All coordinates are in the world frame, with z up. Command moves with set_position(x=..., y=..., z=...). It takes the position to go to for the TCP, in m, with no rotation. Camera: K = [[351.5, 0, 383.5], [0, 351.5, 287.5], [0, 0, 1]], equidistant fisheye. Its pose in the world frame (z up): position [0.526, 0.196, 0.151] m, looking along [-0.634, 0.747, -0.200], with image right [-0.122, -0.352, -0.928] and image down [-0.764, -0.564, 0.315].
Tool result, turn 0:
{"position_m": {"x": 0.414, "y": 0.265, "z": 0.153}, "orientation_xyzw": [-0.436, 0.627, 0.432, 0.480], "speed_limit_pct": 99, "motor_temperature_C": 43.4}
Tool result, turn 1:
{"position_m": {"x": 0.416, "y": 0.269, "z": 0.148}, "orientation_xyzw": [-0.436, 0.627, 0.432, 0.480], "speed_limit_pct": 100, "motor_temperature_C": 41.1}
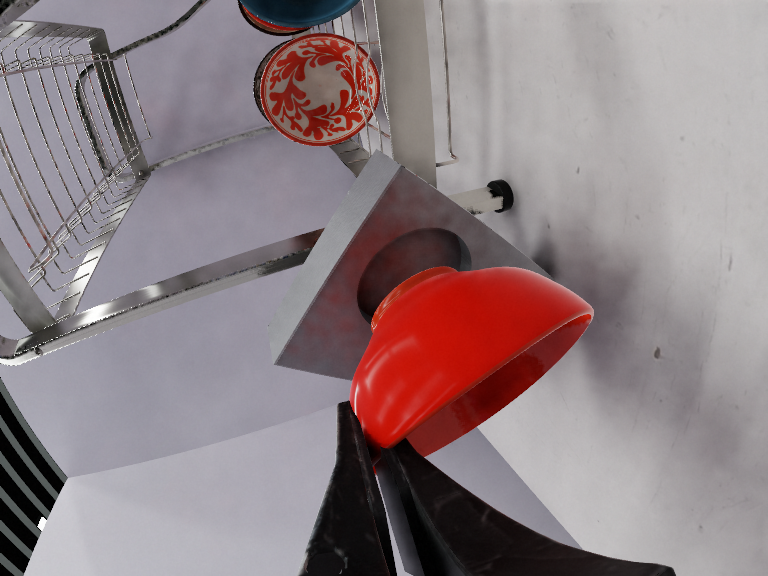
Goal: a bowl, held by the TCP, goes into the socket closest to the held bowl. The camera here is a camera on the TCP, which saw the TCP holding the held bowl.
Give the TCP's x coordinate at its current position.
0.416 m
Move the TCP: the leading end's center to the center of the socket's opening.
set_position(x=0.419, y=0.278, z=0.143)
